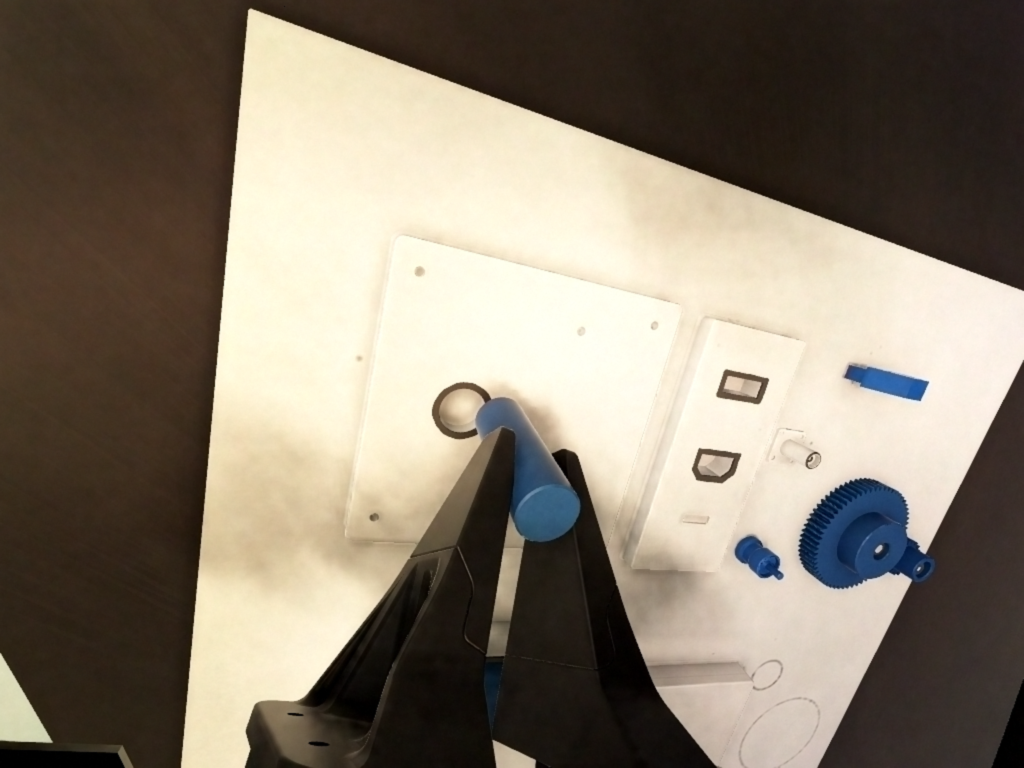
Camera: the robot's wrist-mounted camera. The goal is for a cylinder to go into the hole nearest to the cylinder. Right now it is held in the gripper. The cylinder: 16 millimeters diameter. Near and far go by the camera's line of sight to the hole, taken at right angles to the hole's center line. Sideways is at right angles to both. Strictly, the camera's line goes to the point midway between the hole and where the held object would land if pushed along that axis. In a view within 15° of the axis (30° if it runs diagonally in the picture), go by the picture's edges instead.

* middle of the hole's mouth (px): x=462, y=411
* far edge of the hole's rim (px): x=473, y=430
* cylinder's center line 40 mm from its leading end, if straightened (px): x=537, y=477
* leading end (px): x=499, y=419

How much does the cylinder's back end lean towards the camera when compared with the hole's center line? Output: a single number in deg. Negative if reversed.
-5.2

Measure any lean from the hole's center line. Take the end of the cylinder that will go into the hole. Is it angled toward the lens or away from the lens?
Toward the lens
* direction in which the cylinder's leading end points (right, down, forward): [-0.25, -0.38, 0.89]
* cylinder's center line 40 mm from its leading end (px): x=536, y=491
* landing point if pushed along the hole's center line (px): x=486, y=399

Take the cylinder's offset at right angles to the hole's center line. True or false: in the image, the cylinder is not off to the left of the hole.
True
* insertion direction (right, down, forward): [-0.26, -0.29, 0.92]
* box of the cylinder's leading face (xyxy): [474, 396, 523, 440]
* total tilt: 5.8°
